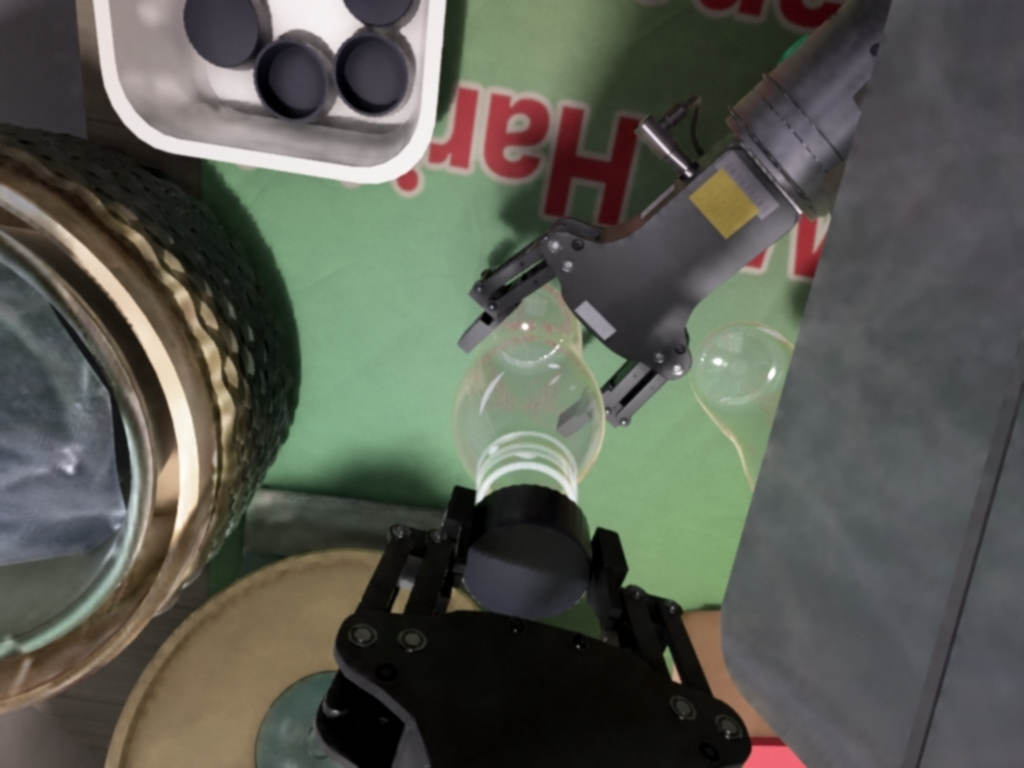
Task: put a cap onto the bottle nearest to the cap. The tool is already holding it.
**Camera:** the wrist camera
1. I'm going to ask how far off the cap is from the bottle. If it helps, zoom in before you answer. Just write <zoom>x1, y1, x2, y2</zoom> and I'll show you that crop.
<zoom>420, 440, 640, 660</zoom>
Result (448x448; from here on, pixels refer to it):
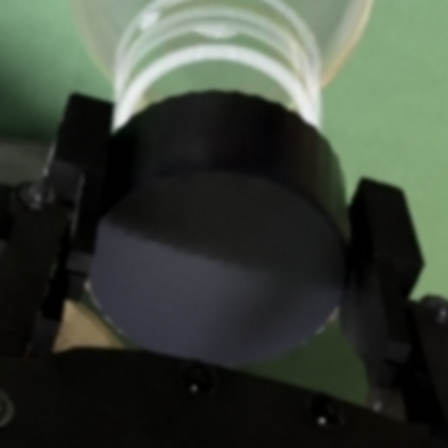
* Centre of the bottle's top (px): (216, 139)
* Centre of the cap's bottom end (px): (219, 192)
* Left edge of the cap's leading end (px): (93, 187)
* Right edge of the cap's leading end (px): (346, 196)
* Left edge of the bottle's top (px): (112, 137)
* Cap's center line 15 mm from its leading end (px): (215, 259)
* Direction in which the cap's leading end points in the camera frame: [0.06, -0.45, 0.89]
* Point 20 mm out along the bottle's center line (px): (215, 214)
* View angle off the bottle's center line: 33°
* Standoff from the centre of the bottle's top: 5.9 mm
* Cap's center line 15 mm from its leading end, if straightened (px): (218, 252)
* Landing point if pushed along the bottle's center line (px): (219, 170)
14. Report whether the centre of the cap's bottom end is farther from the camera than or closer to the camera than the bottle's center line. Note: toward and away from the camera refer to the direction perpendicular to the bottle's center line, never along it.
Farther
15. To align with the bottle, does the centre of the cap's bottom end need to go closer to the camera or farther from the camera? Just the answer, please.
Closer
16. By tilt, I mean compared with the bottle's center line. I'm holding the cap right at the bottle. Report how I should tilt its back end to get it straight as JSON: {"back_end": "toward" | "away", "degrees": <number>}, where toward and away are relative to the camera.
{"back_end": "toward", "degrees": 5}
